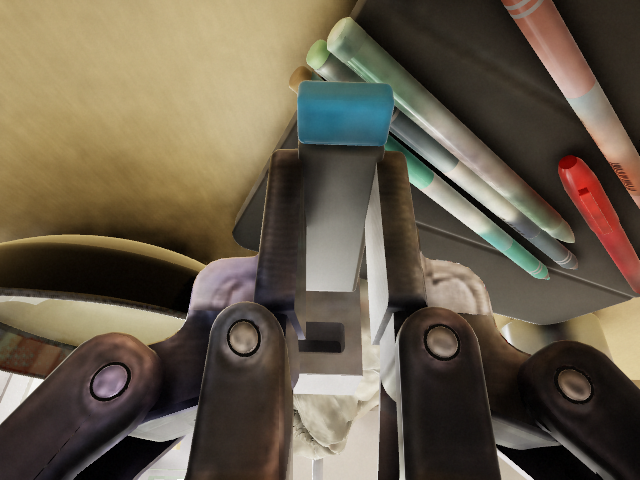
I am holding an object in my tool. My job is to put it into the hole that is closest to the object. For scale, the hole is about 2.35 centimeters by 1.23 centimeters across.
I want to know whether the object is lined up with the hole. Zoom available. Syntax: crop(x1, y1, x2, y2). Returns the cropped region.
crop(160, 100, 450, 390)
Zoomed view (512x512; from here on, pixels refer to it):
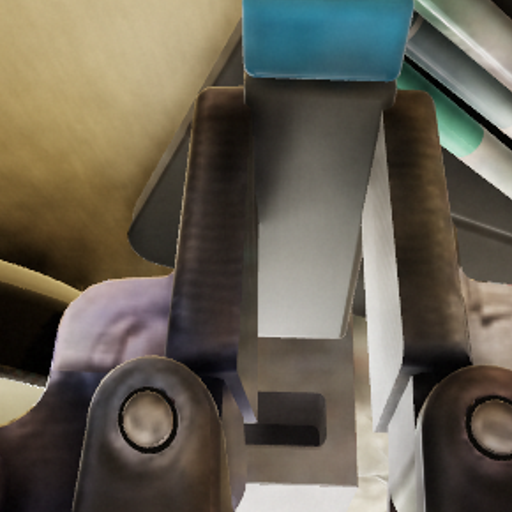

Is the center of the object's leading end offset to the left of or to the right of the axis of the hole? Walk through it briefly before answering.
Leading end at (297, 324), hole at (274, 417)
Gap along the axis ≈ 33.0 mm
Pushed straight in, it lands at (292, 386)
Its miss has a component of 16.5 px right
Scale that way ≈ 4.37 px/mm
Offset = 16.5 / 4.37 = 3.8 mm
So: right

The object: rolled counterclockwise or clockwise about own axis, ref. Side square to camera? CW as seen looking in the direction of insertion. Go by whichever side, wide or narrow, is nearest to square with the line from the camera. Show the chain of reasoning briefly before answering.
Across its leading end, its midline runs from (249, 323) to (345, 325)
Square to the camera, that would run from (250, 320) to (345, 329)
So it's rolled about 4° counterclockwise
So: counterclockwise

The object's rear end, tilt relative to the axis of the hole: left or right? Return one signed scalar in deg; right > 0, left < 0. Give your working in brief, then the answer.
Leading end at (297, 324)
50 mm back along its center line: (315, 131)
If it were straight, that would be at (311, 154)
The difference has a component of 3.3 px right
At about 7.75 px/mm, that's 3.3 / 7.75 = 0.4 mm
Its rear end leans asin(0.4 / 50) = 0° that way
So: 0

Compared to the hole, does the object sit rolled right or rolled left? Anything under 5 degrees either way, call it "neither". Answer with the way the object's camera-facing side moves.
neither

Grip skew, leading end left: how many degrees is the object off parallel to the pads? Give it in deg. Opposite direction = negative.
1

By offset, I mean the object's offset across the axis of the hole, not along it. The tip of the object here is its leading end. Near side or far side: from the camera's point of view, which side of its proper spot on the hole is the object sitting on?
Far side

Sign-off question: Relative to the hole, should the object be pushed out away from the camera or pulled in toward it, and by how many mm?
In toward the camera, 7.6 mm

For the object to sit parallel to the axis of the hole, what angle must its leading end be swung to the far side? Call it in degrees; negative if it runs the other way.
5

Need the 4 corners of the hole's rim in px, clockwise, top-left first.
(224, 390), (326, 393), (326, 446), (220, 443)

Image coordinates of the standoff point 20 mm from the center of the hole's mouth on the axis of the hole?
(274, 386)
